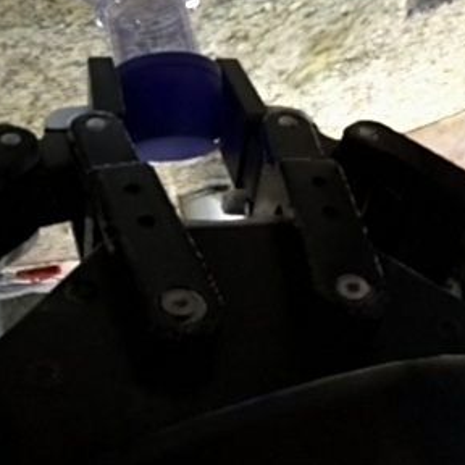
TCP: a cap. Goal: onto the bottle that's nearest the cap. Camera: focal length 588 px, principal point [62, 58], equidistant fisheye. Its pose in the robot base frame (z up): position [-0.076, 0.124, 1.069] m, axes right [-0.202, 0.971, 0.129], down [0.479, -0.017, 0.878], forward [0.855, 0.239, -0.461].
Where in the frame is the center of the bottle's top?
[160, 70]
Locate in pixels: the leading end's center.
[164, 74]
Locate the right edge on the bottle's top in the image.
[203, 60]
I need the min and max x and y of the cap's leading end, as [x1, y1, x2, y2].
[109, 50, 219, 95]
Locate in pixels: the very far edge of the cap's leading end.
[169, 94]
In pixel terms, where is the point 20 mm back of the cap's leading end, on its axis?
[169, 143]
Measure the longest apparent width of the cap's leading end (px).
111 px
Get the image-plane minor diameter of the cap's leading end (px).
44 px
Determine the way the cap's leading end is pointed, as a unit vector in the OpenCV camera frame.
[0.00, -0.91, 0.42]
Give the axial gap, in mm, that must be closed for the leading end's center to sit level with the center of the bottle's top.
2.8 mm
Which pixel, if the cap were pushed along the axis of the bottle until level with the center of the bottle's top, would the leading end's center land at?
[162, 66]
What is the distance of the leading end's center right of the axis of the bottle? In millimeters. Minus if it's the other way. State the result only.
0.9
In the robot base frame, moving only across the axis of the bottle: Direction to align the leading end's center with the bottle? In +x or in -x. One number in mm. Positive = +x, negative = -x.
2.7
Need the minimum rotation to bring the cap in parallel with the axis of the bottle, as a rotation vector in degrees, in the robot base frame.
[-7, -4, 0]
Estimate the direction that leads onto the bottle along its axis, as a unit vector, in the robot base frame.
[0.00, 0.00, -1.00]
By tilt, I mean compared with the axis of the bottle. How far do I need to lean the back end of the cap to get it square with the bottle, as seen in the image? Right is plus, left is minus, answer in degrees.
8°
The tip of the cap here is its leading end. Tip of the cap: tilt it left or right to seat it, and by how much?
Left by 8°
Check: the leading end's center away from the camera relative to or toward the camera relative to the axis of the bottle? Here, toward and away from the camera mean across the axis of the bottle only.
toward
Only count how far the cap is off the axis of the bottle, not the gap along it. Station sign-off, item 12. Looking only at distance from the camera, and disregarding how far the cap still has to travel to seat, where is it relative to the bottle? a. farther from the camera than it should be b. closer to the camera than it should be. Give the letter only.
b
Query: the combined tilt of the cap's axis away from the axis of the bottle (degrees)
8°
